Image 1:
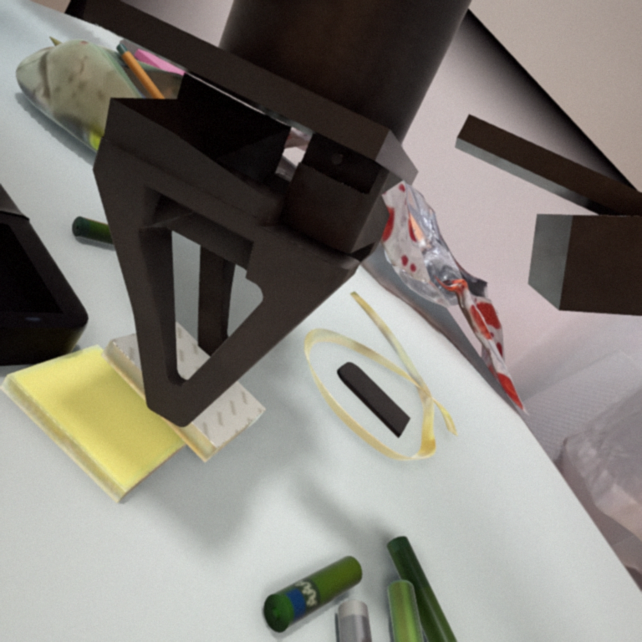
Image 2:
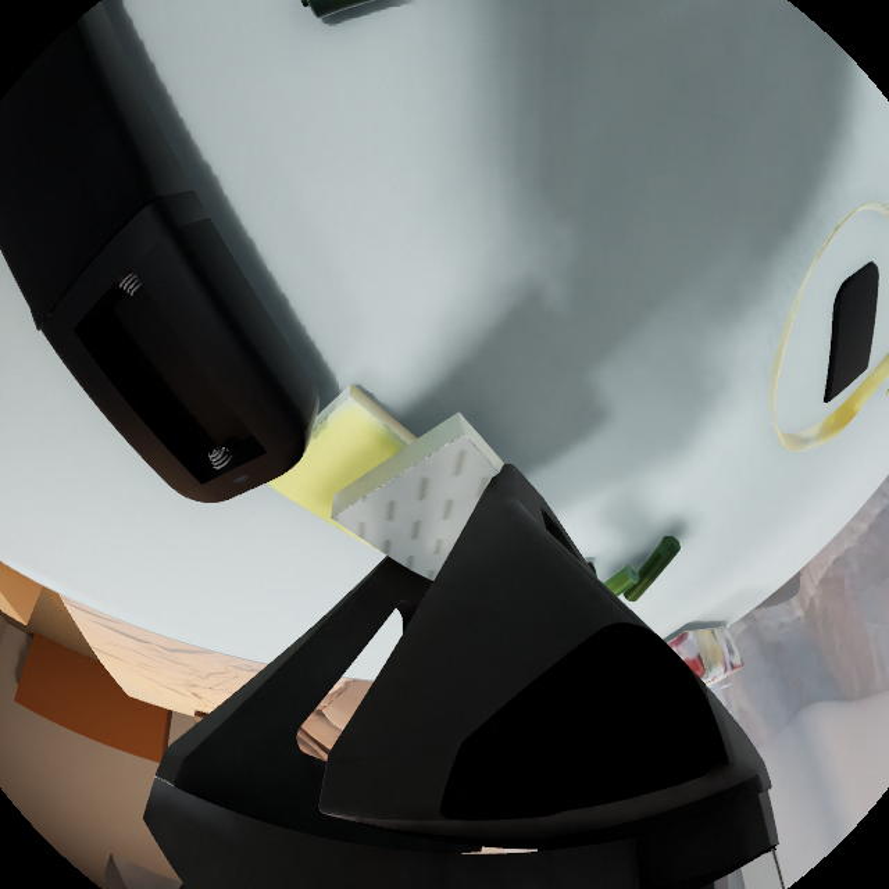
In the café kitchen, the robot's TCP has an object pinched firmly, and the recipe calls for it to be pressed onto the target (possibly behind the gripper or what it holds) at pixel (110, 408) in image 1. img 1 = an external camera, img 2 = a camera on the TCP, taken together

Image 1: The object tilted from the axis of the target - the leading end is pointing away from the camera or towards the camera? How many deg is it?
0.6 degrees away

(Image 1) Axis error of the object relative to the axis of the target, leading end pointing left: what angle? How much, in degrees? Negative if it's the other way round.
-0.9

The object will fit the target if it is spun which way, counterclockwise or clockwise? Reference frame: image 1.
counterclockwise

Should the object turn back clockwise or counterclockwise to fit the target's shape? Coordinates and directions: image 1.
counterclockwise

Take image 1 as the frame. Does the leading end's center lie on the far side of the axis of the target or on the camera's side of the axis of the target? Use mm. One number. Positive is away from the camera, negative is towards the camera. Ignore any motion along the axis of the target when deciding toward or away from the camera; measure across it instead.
14.1

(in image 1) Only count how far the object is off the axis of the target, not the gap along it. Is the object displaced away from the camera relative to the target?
Yes

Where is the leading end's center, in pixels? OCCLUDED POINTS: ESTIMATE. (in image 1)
[184, 391]

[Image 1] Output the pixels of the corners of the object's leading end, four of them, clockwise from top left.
[100, 355], [167, 335], [255, 421], [204, 463]

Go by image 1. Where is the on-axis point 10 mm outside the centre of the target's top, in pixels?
[125, 388]

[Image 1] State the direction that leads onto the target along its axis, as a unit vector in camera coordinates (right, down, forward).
[-0.62, 0.72, 0.31]

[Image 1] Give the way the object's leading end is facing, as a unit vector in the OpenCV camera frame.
[-0.61, 0.72, 0.33]

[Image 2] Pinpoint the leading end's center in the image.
[456, 513]

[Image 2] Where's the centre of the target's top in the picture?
[372, 492]

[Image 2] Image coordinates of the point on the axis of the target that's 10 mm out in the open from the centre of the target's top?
[371, 520]

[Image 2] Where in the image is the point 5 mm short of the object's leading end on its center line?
[458, 528]

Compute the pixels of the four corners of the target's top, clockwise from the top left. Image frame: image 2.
[261, 482], [351, 396], [479, 500], [388, 556]

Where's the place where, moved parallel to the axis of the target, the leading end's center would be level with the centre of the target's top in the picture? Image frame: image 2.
[449, 481]

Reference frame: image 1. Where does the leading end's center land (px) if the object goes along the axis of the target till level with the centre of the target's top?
[167, 412]
